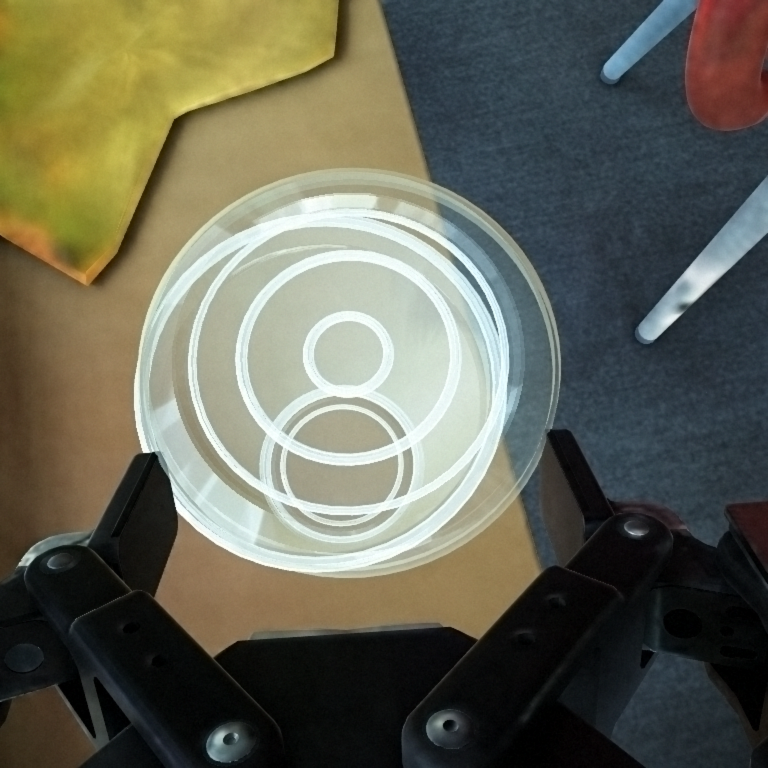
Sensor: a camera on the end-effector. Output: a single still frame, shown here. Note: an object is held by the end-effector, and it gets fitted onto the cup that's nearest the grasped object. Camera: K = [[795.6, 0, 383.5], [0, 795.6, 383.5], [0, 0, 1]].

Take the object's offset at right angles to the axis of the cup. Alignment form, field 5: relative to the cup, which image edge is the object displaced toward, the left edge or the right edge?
Right edge
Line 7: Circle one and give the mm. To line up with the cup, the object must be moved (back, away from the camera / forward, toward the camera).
Back, away from the camera, 1.8 mm
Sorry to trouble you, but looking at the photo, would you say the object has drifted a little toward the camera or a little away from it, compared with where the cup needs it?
toward
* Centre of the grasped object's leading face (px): (350, 364)
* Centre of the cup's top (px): (320, 379)
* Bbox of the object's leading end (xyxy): [143, 179, 558, 576]
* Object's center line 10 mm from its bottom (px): (347, 350)
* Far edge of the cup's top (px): (290, 213)
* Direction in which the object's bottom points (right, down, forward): [0.01, 0.27, 0.96]
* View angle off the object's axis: 17.6°
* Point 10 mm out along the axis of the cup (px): (317, 367)
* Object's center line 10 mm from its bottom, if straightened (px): (348, 350)
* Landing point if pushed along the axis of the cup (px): (352, 380)
